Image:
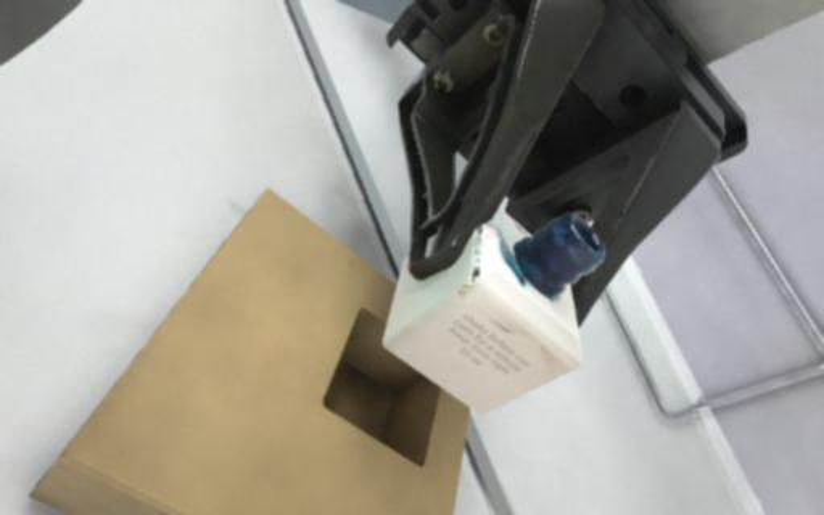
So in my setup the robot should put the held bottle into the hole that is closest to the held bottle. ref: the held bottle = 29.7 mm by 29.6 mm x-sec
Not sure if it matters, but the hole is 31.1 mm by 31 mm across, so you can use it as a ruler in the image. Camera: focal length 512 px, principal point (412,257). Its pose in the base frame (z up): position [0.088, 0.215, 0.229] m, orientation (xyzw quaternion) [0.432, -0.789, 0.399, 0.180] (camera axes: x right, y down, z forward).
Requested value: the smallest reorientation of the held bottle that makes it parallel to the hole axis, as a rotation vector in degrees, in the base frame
[-6, -3, 0]
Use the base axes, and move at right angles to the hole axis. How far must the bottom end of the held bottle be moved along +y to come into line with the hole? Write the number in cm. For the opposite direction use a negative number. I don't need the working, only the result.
0.14
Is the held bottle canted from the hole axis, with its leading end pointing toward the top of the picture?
no
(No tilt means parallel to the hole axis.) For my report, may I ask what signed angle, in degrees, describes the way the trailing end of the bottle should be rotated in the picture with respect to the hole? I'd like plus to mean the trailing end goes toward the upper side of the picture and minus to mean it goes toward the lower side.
-3°
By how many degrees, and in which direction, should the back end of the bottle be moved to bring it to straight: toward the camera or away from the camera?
5°, toward the camera
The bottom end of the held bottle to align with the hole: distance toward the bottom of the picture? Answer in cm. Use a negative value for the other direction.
0.44
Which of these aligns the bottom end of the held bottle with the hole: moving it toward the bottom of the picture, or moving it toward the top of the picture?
down
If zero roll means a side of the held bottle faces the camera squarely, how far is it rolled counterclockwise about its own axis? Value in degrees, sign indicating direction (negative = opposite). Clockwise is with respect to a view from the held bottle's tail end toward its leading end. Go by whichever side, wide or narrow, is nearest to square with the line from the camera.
32
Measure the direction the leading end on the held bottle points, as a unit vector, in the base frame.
[-0.05, 0.10, -0.99]
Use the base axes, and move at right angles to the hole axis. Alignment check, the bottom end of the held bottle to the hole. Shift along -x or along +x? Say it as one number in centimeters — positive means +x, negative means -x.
-0.43
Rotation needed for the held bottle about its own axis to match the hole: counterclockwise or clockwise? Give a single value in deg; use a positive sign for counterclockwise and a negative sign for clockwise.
0
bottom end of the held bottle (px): (439,334)
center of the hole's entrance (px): (390,383)
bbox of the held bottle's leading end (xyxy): [378, 258, 486, 420]
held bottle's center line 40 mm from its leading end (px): (582,238)
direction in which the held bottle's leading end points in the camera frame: [-0.65, 0.54, 0.53]
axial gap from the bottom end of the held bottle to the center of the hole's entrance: 2.16 cm
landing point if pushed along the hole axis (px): (384,366)
